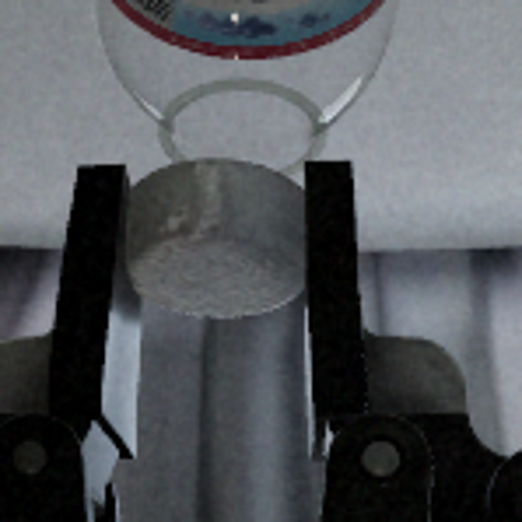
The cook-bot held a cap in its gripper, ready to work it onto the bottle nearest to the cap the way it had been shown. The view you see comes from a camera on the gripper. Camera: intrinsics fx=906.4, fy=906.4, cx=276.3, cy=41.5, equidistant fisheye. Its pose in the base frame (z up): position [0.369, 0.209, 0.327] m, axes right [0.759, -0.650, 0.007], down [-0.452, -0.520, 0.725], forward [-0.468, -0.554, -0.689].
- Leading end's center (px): [218, 211]
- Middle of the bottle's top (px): [241, 189]
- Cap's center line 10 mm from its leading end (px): [217, 269]
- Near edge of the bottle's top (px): [243, 146]
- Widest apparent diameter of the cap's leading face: 188 px
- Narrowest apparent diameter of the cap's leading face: 100 px
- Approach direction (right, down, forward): [-0.01, -0.72, 0.69]
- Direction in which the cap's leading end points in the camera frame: [-0.02, -0.73, 0.68]
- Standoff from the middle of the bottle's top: 6.0 mm
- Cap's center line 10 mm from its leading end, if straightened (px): [216, 268]

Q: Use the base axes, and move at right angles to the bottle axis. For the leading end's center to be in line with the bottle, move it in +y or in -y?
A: -y

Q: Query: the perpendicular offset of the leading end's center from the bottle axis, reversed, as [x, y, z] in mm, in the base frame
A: [0.6, -4.4, 0.0]

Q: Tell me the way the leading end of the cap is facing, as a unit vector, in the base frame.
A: [0.00, 0.02, -1.00]

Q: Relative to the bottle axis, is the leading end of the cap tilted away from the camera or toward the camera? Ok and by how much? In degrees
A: Toward, 1°

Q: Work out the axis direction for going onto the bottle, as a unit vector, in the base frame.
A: [0.00, 0.00, -1.00]

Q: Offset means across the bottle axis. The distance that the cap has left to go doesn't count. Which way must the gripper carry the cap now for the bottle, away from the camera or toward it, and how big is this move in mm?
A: Away from the camera, 2.8 mm.

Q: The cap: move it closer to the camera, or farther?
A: Farther
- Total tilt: 1°
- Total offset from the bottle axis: 4.5 mm
